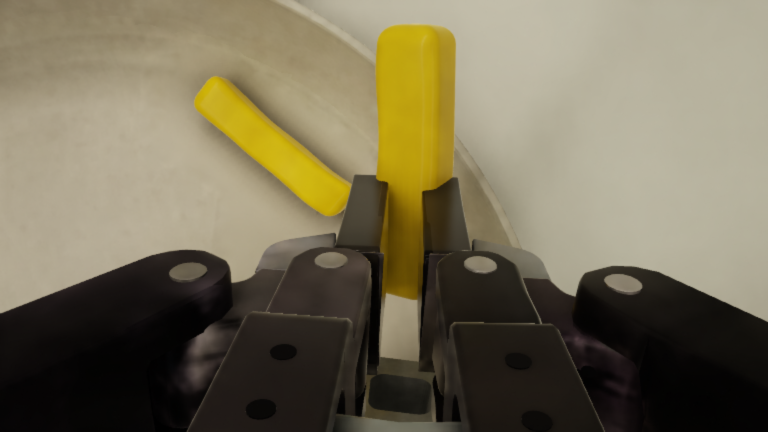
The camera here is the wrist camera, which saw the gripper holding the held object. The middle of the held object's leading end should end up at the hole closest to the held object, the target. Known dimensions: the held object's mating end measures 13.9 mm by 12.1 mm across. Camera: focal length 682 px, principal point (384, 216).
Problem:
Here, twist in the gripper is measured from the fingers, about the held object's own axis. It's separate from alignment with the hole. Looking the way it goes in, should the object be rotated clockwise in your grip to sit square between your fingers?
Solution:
No
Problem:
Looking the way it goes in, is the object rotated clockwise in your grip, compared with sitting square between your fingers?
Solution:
Yes
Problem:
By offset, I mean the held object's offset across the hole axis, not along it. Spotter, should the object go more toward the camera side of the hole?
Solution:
No
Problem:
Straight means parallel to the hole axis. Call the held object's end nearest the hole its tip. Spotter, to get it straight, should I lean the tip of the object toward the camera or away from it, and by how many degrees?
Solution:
Away from the camera, 6°
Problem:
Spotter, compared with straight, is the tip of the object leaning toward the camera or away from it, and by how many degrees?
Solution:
Toward the camera, 6°
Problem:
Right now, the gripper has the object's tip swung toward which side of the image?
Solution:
Right
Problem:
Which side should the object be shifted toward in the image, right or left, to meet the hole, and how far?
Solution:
Right, 2 mm
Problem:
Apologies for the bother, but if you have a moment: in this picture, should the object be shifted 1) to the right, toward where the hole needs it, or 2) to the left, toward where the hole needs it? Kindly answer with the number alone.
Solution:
1
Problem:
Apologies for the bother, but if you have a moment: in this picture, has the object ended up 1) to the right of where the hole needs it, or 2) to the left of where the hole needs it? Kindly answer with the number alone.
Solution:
2
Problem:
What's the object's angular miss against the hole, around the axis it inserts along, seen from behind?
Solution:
26 degrees clockwise
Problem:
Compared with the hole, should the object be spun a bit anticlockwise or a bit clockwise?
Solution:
anticlockwise
